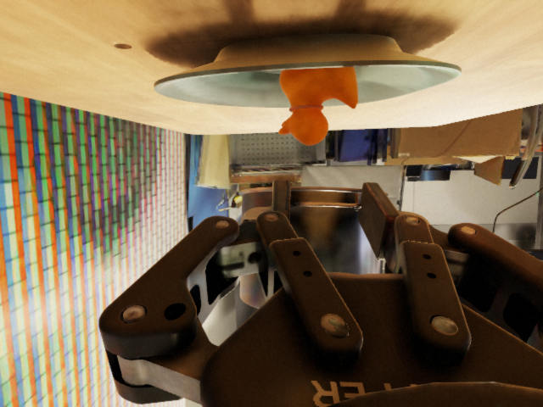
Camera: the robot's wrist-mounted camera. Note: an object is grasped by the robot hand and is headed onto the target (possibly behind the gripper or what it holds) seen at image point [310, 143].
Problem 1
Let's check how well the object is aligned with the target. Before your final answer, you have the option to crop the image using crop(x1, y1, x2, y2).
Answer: crop(200, 100, 420, 320)
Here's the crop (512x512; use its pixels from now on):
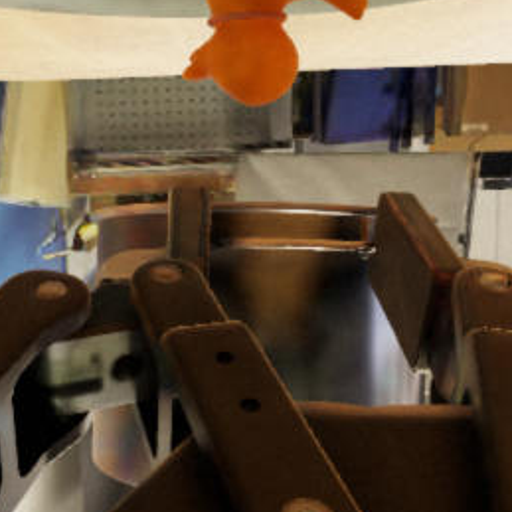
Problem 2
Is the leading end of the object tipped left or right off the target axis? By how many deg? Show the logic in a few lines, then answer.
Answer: Leading end at [258, 217]
30 mm back along its center line: [257, 324]
If it were straight, that would be at [260, 321]
The difference has a component of 3.6 px left
At about 3.53 px/mm, that's 3.6 / 3.53 = 1.0 mm
Its rear end leans asin(1.0 / 30) = 2° that way, so its leading end points right
=> Right, 2°
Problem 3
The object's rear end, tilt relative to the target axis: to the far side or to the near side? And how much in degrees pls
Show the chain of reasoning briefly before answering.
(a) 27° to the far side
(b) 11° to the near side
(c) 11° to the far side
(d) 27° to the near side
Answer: If it were straight, the object would be seen about 96° from end-on
It's seen about 85° from end-on
Its rear end leans 96 - 85 = 11° to the near side, so its leading end points to the far side
=> b
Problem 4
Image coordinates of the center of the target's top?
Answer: [256, 101]
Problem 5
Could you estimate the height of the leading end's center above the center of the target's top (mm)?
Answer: 32.5 mm
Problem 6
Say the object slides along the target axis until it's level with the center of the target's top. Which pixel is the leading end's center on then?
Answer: [256, 101]
